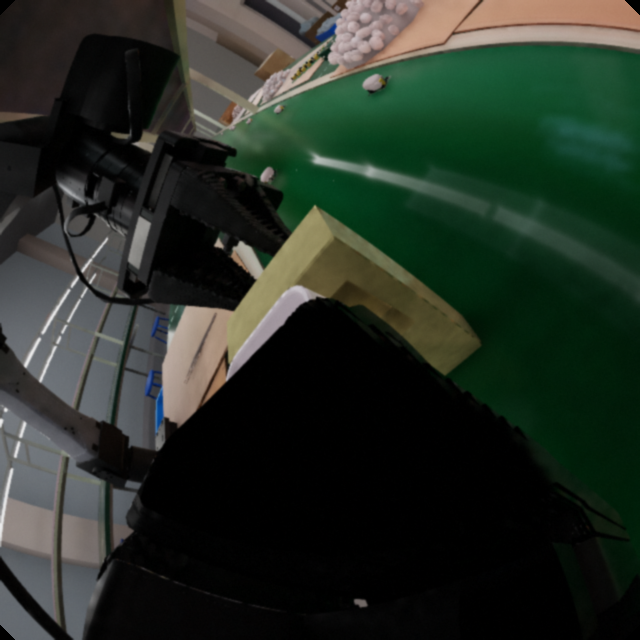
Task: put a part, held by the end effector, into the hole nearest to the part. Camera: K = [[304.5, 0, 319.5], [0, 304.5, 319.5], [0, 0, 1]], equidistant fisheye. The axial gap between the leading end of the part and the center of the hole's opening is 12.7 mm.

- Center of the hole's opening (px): (346, 341)
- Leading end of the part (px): (310, 345)
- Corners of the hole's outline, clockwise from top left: (346, 279), (416, 321), (346, 382), (271, 361)
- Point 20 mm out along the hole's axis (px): (362, 380)
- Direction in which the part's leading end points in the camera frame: [-0.24, -0.68, 0.69]
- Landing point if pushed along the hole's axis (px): (302, 320)
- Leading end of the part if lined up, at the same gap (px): (356, 365)
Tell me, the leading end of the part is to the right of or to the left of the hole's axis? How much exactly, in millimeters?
Left, 13.2 mm
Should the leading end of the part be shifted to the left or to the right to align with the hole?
Right
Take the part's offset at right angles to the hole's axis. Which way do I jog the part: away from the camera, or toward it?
away
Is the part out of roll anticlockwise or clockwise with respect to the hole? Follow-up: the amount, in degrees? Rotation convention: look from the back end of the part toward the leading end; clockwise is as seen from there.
0 deg
